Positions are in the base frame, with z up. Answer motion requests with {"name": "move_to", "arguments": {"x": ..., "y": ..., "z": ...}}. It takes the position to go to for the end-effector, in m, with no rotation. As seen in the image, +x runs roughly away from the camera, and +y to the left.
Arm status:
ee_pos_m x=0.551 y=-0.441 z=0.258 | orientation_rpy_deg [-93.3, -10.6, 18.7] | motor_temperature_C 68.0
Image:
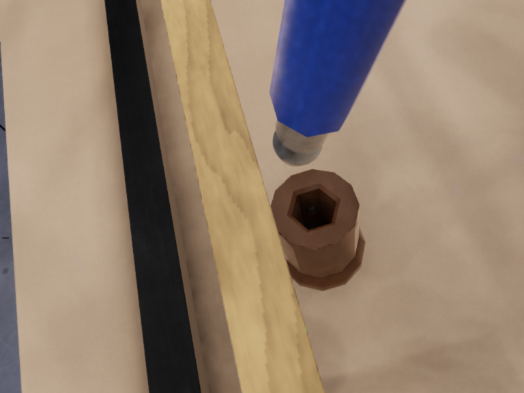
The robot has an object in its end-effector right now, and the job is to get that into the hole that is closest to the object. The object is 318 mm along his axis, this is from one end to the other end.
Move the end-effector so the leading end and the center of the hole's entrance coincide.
{"name": "move_to", "arguments": {"x": 0.554, "y": -0.444, "z": 0.222}}
